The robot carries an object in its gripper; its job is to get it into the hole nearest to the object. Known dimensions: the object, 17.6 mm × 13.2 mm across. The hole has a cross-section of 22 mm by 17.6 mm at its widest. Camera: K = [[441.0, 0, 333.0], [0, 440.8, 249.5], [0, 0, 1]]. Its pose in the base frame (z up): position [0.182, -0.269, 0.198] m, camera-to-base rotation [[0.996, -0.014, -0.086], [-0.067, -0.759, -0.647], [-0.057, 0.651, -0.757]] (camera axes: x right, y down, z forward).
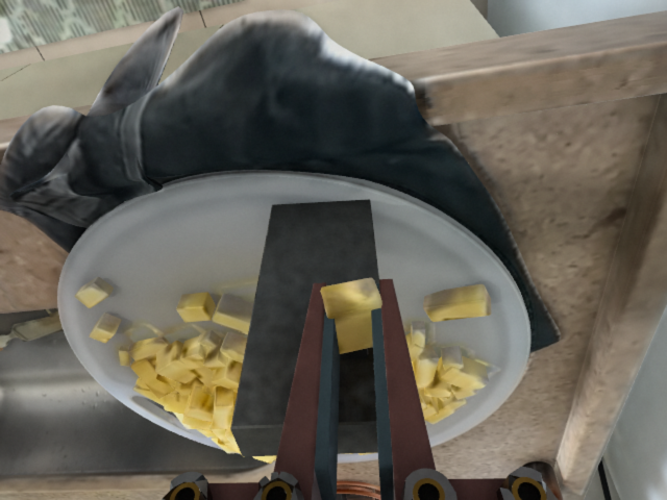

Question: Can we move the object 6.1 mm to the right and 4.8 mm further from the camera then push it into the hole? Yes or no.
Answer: No. That move goes the wrong way. Turn the object 12.0 deg clockwise, as seen from its back end. Move the object 6.1 mm to the left and 4.8 mm further from the camera. Then slide it straight in.
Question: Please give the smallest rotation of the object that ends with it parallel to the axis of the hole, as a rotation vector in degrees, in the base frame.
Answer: [0, 0, 0]
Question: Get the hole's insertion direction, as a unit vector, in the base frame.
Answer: [0.00, -1.00, 0.00]
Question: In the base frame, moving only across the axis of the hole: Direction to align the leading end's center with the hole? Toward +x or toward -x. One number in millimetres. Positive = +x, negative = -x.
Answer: -6.5
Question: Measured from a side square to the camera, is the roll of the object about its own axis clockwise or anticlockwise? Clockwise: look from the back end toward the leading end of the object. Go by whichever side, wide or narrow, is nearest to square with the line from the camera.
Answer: anticlockwise
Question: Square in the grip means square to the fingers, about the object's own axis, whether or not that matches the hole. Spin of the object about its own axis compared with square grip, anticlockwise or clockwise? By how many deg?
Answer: 13.6 deg anticlockwise
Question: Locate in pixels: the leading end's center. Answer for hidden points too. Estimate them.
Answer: (353, 335)
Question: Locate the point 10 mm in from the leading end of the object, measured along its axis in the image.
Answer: (352, 316)
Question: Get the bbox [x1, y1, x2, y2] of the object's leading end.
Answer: [323, 315, 384, 357]
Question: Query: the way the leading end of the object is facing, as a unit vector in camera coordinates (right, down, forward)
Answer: [0.06, 0.76, 0.65]
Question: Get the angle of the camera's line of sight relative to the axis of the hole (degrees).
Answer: 38.2
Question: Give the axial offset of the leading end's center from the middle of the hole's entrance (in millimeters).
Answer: 7.4
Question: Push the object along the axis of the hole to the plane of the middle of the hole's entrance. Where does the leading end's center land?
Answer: (354, 349)
